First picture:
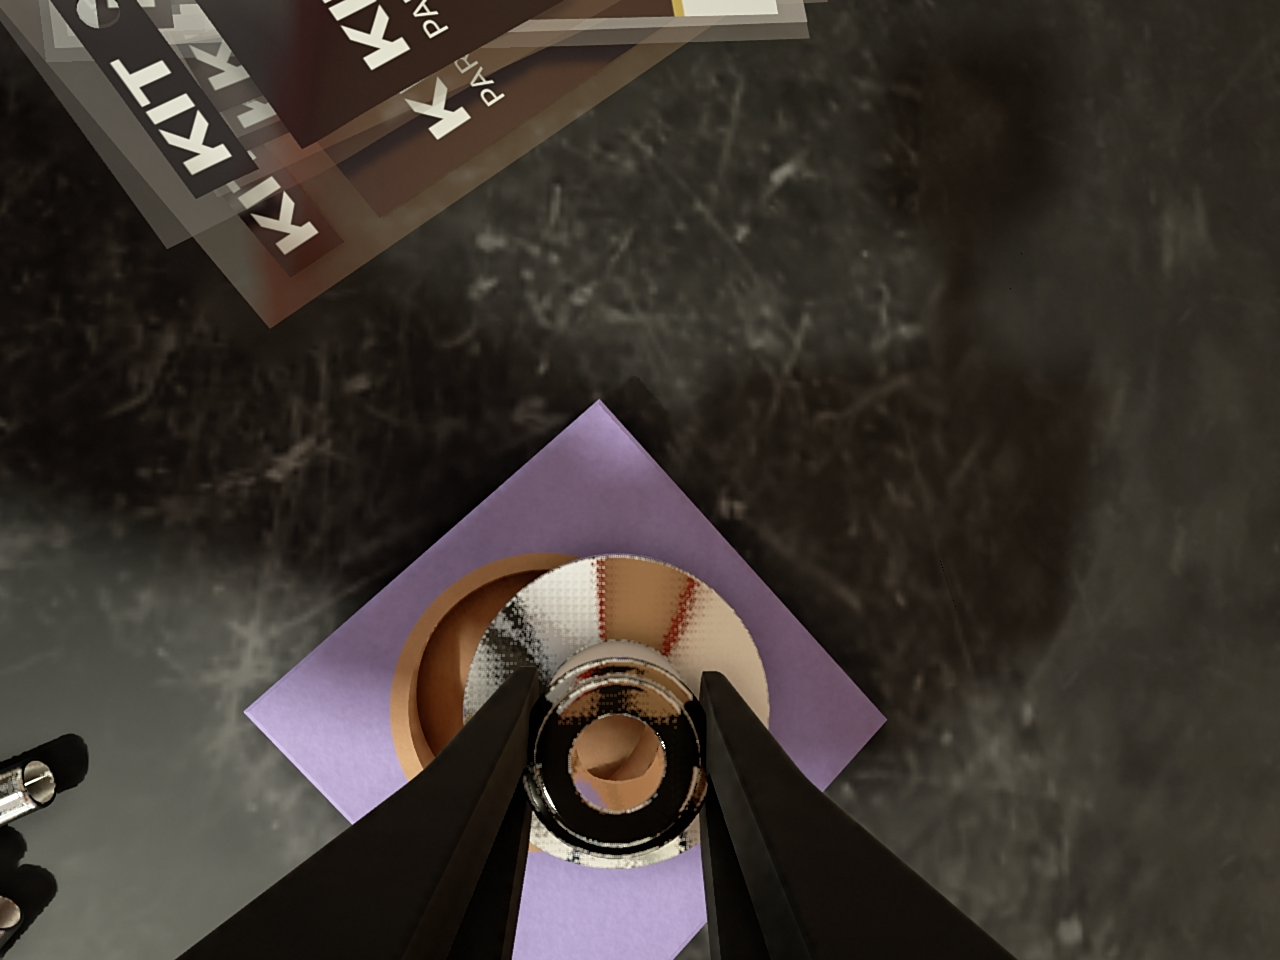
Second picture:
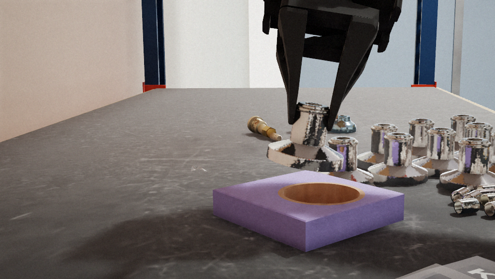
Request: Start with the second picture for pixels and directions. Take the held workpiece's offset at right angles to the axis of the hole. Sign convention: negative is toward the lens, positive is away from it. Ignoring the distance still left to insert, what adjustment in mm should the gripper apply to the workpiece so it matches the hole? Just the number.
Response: 4.4
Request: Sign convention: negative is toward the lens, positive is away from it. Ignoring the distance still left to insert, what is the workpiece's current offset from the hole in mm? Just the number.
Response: -4.4
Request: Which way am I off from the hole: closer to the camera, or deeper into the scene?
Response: Closer to the camera.
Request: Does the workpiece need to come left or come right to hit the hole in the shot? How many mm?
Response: Right, 12.7 mm
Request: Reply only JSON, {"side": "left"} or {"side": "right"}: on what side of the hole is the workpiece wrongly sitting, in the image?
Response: {"side": "left"}
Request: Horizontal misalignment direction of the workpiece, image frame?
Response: left
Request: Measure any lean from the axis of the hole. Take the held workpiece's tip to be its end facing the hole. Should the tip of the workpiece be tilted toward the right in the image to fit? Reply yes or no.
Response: yes
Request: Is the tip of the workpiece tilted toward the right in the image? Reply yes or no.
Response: no
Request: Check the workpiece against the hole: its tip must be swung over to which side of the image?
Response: Right
